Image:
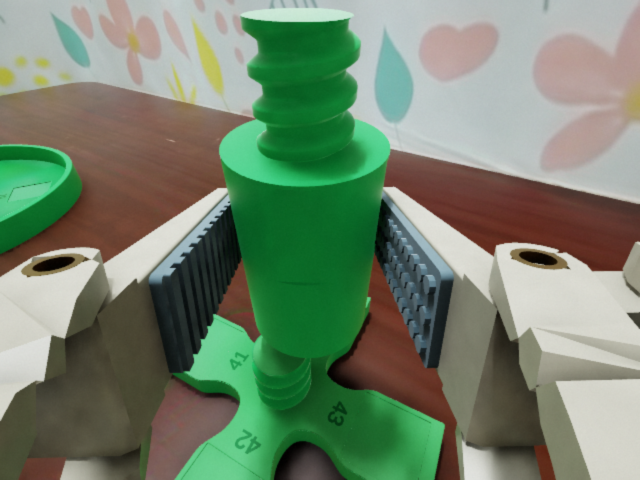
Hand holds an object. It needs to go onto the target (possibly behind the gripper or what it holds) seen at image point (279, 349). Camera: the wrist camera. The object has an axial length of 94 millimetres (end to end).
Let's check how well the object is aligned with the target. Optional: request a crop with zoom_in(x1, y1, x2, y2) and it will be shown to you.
zoom_in(110, 100, 490, 480)
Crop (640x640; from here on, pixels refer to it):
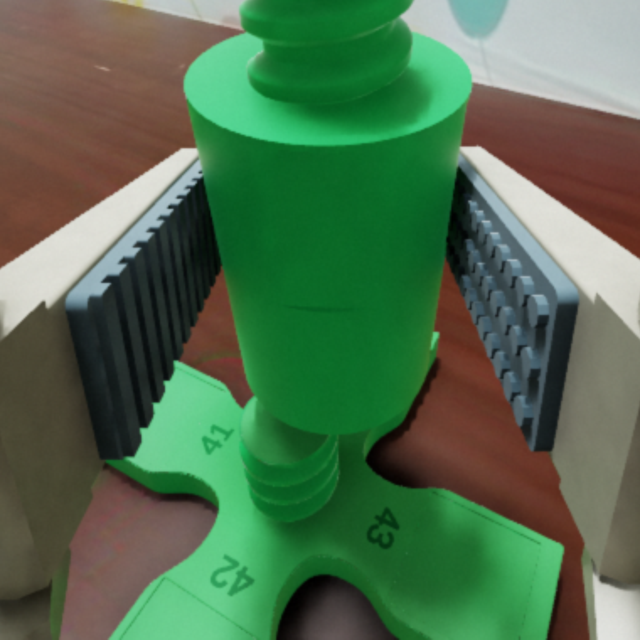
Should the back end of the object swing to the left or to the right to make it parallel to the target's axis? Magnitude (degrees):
0°
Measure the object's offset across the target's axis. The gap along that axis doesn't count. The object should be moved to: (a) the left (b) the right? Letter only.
a
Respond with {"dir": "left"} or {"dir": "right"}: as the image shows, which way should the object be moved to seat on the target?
{"dir": "left"}
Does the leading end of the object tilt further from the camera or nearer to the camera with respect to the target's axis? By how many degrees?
3° further
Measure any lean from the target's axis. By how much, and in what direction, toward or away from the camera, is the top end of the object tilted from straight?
3° toward the camera
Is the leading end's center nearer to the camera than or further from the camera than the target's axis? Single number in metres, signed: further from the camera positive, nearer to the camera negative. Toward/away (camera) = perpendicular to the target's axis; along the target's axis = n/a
0.0075
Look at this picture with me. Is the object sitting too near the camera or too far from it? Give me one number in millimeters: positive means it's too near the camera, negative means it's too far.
-7.5 mm
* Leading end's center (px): (336, 349)
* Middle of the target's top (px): (285, 420)
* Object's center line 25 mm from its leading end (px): (334, 271)
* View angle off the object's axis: 37°
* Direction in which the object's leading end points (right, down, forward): [0.00, 0.76, 0.66]
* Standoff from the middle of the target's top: 0.0141 m
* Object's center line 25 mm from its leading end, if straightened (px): (334, 267)
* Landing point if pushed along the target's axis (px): (337, 387)
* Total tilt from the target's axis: 3°
